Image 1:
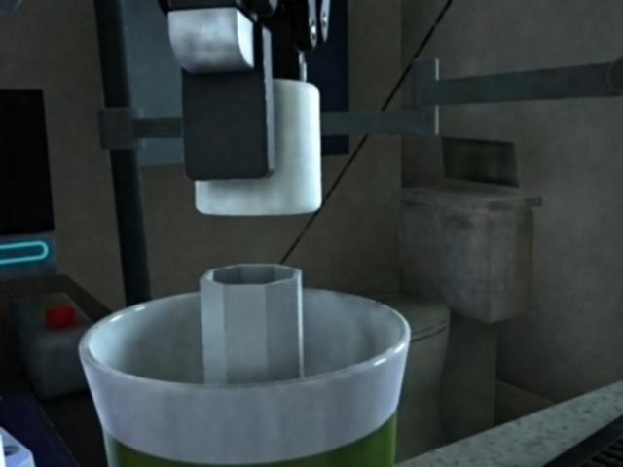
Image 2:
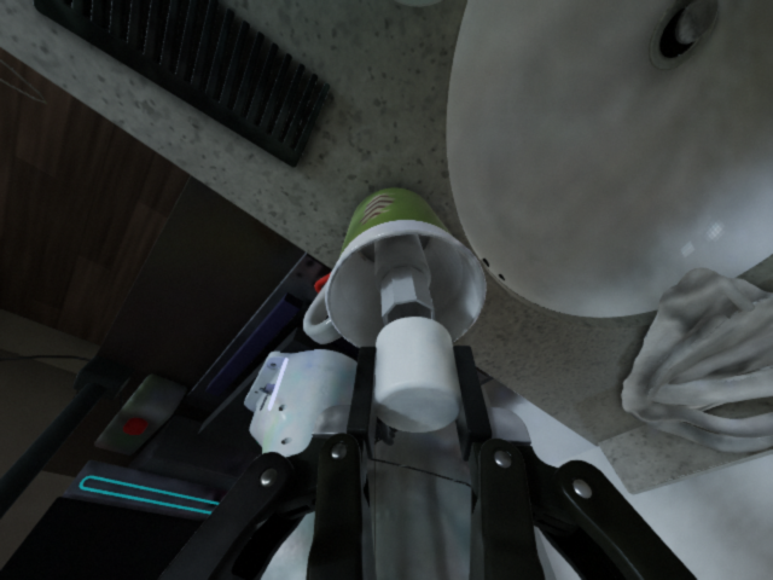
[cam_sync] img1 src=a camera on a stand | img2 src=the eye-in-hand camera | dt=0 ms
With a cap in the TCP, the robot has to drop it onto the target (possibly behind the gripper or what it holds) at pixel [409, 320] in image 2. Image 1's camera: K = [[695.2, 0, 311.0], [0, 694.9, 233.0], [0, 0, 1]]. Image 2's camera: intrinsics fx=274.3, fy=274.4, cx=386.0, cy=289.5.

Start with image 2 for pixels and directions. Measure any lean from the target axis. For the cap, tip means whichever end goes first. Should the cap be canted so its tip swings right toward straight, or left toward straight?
Left
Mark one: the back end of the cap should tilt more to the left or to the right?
right
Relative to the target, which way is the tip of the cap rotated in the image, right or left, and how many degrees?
Right, 4 degrees
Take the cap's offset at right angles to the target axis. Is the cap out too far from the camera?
No
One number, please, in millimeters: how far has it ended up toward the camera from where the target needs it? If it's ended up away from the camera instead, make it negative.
+2.9 mm
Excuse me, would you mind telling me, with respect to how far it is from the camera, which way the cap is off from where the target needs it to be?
Too near the camera
